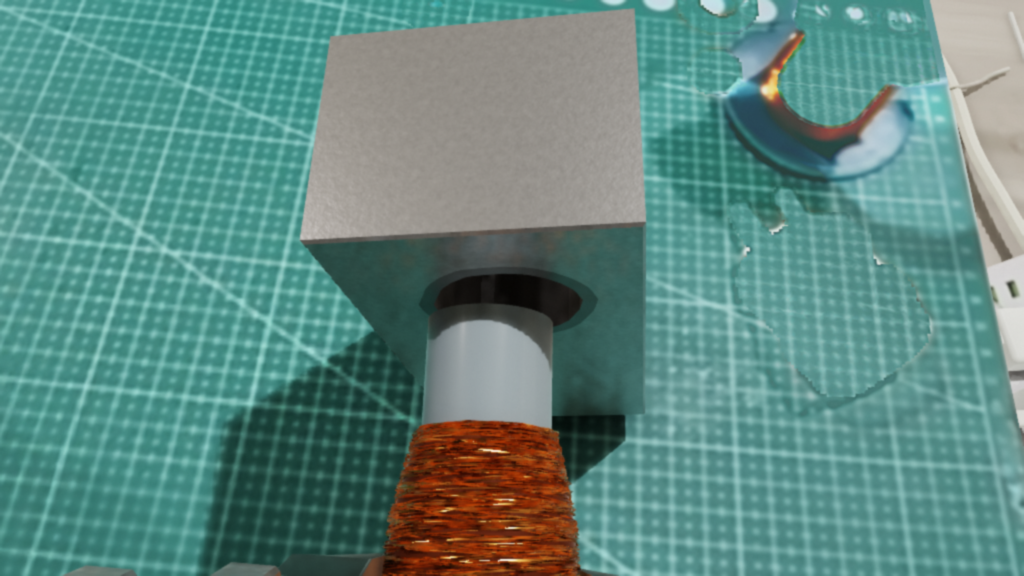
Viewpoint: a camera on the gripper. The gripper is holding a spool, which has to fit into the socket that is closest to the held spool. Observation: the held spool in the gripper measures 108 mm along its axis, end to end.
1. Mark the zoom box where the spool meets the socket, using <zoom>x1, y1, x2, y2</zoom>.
<zoom>310, 150, 730, 570</zoom>
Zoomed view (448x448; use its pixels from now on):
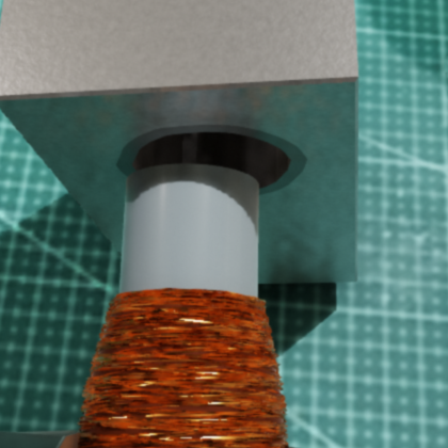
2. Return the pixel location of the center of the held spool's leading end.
[192, 184]
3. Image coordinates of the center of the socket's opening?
[211, 165]
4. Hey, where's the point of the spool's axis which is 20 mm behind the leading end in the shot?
[188, 290]
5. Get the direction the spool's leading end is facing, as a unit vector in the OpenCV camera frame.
[0.03, -0.94, 0.33]
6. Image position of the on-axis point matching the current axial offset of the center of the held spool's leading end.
[210, 185]
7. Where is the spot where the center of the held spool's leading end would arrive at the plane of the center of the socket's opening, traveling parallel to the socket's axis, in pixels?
[193, 163]
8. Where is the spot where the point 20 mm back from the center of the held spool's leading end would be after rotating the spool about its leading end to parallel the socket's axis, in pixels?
[188, 288]
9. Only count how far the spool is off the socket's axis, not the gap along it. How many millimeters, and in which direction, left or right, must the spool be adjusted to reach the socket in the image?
3.4 mm, right
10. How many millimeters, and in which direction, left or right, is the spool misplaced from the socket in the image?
3.4 mm, left
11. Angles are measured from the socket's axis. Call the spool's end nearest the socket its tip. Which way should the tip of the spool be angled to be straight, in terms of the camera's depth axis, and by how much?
Away from the camera, 5°
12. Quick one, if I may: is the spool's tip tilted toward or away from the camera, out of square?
Toward
